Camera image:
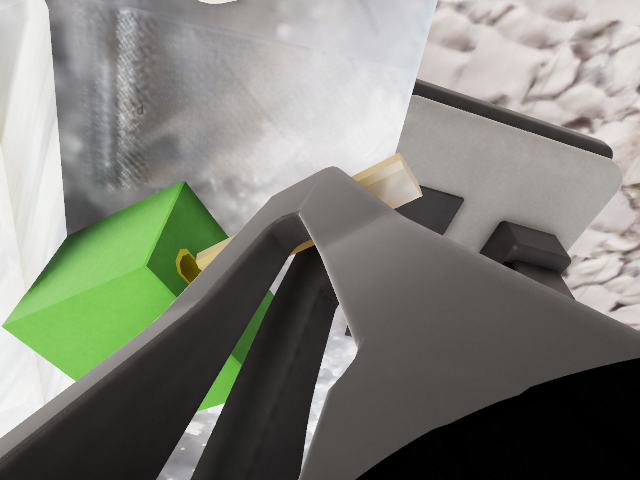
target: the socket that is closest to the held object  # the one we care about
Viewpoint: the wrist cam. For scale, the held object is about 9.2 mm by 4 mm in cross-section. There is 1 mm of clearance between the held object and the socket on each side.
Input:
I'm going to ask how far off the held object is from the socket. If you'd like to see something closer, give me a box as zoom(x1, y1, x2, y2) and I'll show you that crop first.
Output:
zoom(150, 220, 260, 330)
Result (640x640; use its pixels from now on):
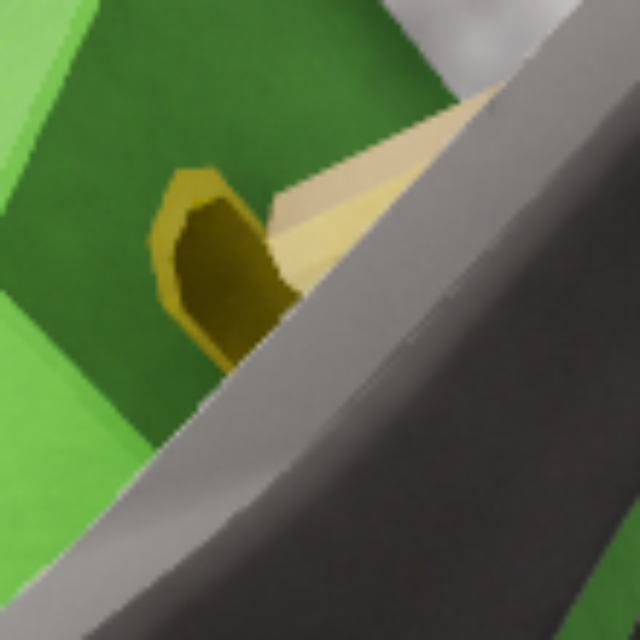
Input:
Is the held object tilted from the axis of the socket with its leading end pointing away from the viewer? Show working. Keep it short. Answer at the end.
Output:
If it were straight, the held object would be seen about 60° from end-on
It's seen about 56° from end-on
Its back end leans 60 - 56 = 4° toward the viewer, so its leading end points away from the viewer
Final answer: yes
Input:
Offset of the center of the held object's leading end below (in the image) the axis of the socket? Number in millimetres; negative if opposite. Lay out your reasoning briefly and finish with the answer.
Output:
Leading end at [362, 290], socket at [279, 336]
Gap along the axis ≈ 3.5 mm
Pushed straight in, it lands at [279, 323]
Its miss has a component of 12.3 px toward the top of the picture
Scale that way ≈ 28.43 px/mm
Offset = 12.3 / 28.43 = 0.4 mm
Final answer: -0.4
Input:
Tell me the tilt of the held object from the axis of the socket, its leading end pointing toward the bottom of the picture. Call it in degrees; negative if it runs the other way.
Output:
3
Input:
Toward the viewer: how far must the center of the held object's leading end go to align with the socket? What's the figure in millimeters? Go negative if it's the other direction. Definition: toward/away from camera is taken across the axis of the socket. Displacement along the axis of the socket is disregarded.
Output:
0.3
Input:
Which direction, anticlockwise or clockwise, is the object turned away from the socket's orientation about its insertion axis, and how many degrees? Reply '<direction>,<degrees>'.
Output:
anticlockwise,9
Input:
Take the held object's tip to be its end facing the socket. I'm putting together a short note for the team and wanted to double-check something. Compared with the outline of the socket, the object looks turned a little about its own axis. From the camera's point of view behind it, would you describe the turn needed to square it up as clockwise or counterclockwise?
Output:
Clockwise
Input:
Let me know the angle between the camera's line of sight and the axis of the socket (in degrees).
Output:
59
